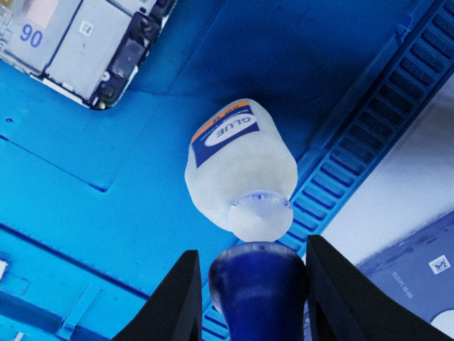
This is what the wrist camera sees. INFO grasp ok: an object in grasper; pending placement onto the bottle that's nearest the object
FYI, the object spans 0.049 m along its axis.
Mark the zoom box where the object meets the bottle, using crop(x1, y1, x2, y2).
crop(130, 101, 370, 341)
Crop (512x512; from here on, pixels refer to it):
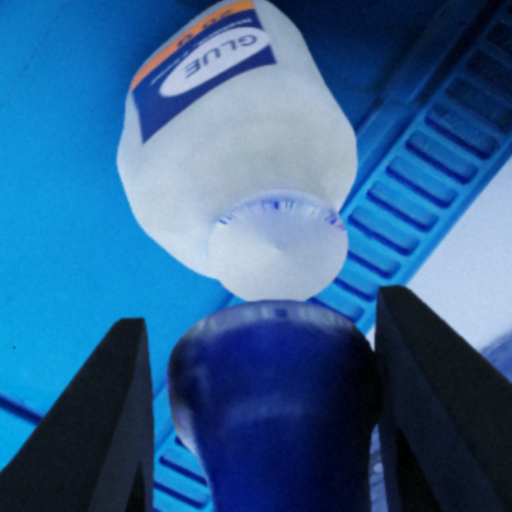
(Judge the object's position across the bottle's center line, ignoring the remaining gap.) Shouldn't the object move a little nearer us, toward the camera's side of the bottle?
Yes
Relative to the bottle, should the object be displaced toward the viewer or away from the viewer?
Toward the viewer
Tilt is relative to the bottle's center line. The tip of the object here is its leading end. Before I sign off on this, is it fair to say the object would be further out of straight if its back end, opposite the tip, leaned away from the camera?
Yes
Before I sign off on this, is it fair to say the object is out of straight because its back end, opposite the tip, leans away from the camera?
Yes
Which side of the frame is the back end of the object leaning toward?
Left
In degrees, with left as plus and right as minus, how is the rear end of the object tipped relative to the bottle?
+2.3°
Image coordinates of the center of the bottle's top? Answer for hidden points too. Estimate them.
x=277, y=250
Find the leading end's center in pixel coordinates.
x=270, y=369
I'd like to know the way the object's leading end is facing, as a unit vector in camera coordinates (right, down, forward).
[-0.06, -0.55, 0.83]
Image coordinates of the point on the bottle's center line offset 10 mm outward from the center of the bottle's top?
x=288, y=290
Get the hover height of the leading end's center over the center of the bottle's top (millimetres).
21.4 mm
